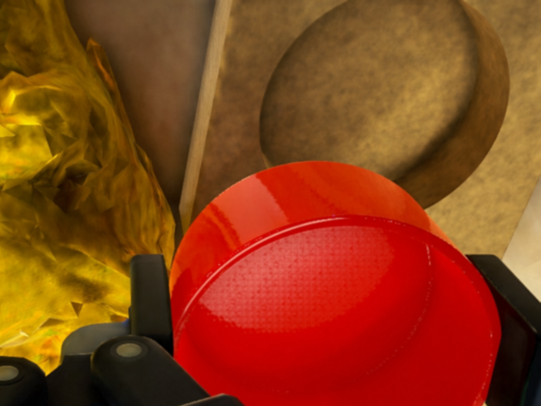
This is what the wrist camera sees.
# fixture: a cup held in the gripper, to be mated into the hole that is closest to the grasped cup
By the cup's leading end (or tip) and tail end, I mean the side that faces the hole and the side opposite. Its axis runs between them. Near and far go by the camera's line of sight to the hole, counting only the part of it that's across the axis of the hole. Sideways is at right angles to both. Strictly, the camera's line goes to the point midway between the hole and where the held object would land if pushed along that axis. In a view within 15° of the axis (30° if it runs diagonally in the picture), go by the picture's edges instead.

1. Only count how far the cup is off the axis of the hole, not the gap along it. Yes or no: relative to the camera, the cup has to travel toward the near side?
Yes

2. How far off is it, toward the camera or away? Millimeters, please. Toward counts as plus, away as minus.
-6.5 mm

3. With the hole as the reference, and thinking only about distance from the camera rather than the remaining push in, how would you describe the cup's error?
Further from the camera than the target

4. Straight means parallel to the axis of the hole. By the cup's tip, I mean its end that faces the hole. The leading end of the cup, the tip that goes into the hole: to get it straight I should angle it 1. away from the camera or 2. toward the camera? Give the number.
2

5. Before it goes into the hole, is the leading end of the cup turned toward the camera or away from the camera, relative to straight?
away

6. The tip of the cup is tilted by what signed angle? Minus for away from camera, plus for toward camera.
-7°

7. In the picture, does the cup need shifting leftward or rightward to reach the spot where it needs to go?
It needs shifting rightward.
